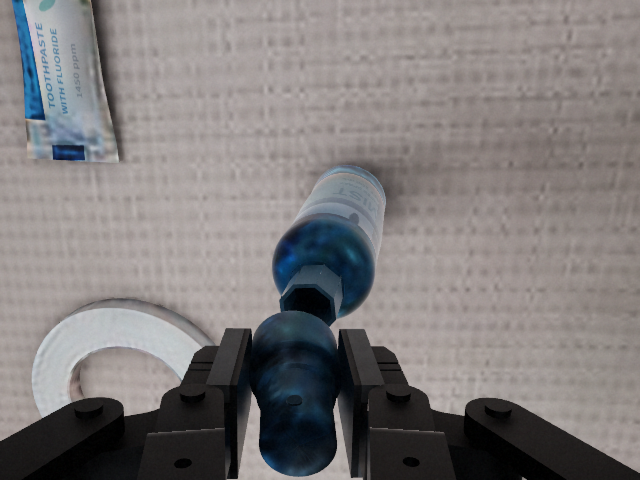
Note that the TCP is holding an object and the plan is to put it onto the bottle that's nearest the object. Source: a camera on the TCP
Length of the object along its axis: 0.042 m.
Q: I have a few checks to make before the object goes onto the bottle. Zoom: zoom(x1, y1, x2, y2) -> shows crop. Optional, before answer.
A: zoom(170, 220, 430, 480)
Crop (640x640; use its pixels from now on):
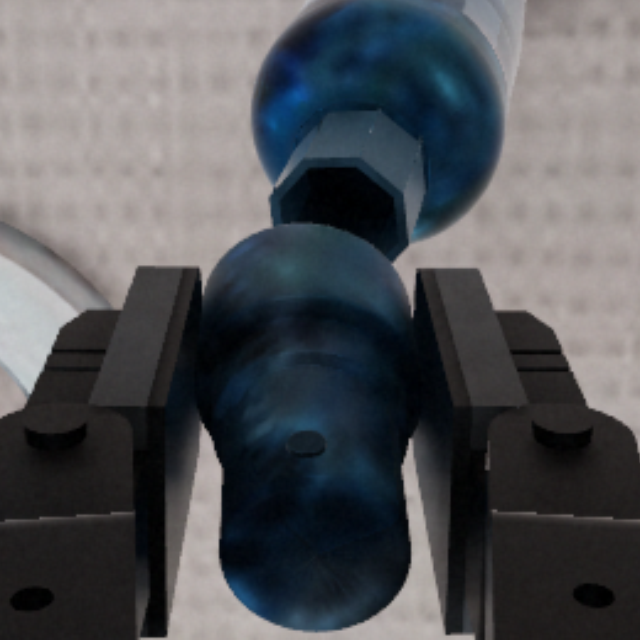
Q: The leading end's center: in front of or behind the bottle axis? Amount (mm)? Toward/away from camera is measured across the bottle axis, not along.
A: 2 mm behind
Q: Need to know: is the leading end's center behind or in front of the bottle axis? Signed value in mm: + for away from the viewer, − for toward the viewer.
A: 2
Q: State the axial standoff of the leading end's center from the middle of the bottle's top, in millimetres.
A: 19
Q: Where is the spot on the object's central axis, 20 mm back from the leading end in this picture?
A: (305, 413)
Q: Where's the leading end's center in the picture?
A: (306, 311)
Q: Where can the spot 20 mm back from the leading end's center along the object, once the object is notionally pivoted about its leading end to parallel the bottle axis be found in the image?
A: (269, 407)
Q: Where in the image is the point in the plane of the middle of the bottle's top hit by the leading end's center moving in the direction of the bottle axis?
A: (335, 238)
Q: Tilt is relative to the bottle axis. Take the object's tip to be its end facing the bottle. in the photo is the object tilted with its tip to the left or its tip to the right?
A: left
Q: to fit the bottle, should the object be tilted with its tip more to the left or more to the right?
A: right
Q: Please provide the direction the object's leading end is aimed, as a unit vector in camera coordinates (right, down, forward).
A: [-0.03, -0.35, 0.94]
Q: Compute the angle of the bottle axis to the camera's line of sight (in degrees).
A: 28
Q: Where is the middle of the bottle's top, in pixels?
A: (338, 222)
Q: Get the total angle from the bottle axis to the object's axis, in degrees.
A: 11
